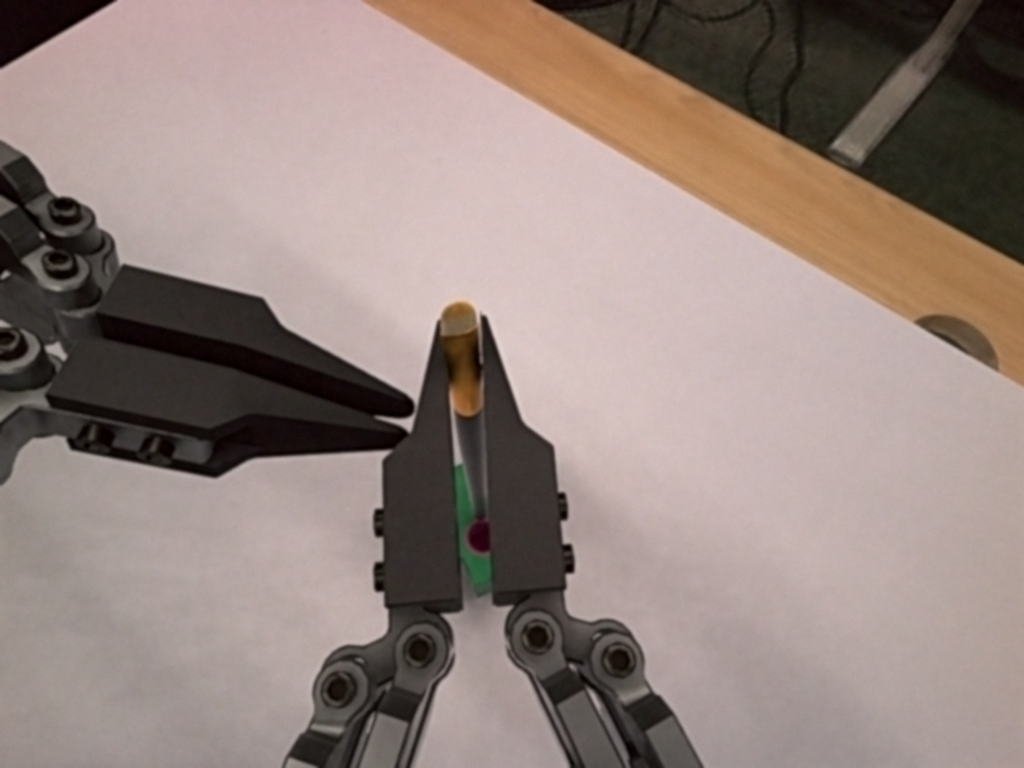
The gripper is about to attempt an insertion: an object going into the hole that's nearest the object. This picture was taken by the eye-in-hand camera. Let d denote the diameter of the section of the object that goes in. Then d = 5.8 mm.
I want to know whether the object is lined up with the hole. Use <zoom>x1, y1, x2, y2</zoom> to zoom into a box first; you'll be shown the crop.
<zoom>410, 430, 550, 570</zoom>
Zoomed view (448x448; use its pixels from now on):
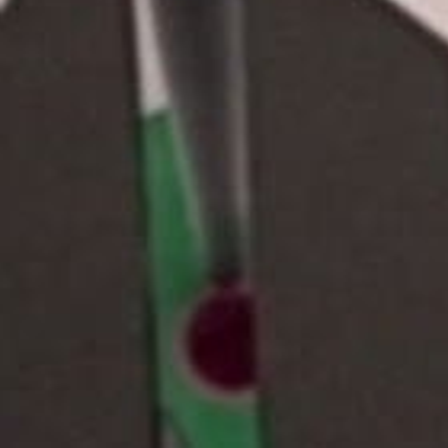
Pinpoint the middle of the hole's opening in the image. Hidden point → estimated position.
(234, 341)
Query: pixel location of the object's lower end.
(226, 270)
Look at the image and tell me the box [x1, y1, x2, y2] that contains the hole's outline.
[186, 294, 281, 389]
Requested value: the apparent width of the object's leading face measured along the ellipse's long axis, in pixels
45 px
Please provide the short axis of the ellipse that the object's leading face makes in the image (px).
43 px
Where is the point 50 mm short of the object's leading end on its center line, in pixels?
(212, 145)
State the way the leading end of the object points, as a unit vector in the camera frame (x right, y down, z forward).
[-0.02, 0.43, 0.90]
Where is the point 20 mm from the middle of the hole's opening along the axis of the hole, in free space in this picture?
(231, 301)
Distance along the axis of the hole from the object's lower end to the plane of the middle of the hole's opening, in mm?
Hard to tell when looking along the axis: probably 0 to 18 mm. A side view would help.
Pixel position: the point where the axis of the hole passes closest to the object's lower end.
(233, 338)
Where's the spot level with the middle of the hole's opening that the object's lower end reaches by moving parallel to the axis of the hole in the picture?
(226, 273)
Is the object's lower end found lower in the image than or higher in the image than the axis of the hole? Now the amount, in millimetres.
higher, 8 mm
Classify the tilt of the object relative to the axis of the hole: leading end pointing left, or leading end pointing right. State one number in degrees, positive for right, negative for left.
1
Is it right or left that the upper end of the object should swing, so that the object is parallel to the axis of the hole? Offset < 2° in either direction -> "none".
none
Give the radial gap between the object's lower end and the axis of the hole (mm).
8 mm
